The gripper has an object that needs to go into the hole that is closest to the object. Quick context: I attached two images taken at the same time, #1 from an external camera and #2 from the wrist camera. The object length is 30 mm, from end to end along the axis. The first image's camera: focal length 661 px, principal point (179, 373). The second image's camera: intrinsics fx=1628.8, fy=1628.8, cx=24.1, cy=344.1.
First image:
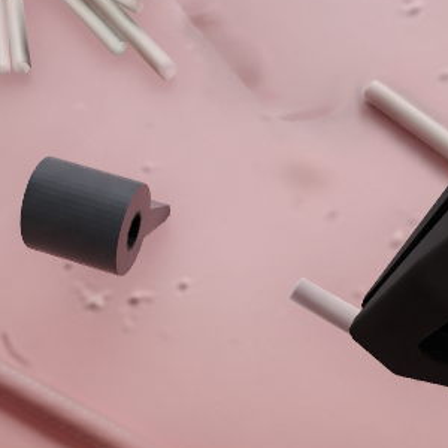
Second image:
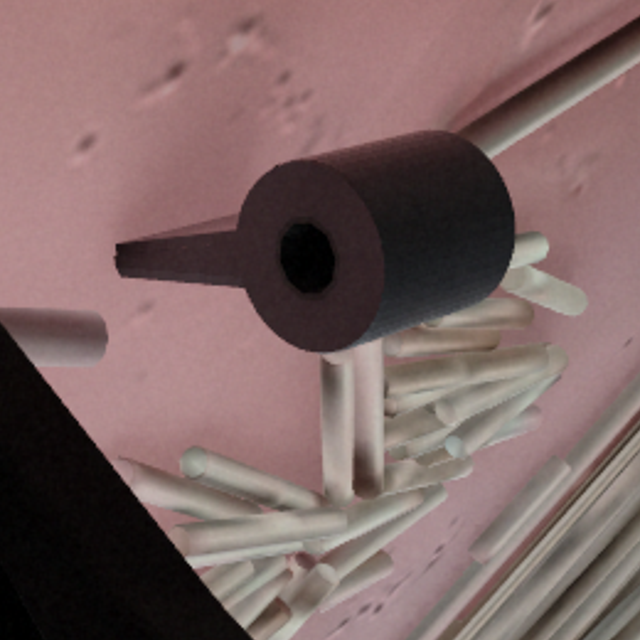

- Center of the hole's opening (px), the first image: (134, 230)
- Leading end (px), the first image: (294, 288)
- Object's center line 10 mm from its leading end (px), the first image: (338, 313)
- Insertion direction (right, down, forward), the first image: [-0.94, -0.31, 0.14]
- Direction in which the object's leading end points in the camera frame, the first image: [-0.87, -0.49, 0.00]
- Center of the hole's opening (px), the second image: (306, 258)
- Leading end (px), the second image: (93, 338)
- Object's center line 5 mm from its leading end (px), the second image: (45, 337)
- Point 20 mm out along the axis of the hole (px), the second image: (166, 298)
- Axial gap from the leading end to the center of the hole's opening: 36.0 mm
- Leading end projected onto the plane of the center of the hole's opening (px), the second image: (365, 257)
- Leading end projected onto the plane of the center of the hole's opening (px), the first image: (122, 236)
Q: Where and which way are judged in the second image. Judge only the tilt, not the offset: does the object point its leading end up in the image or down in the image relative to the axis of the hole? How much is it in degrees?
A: 14.0 deg down
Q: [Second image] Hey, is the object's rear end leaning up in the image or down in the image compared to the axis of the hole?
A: Up
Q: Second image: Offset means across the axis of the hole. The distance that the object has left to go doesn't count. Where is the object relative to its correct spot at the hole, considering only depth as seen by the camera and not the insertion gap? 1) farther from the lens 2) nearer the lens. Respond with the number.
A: 2
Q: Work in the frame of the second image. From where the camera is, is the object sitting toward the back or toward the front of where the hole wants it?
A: front
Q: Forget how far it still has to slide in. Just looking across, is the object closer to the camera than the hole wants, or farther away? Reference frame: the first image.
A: closer
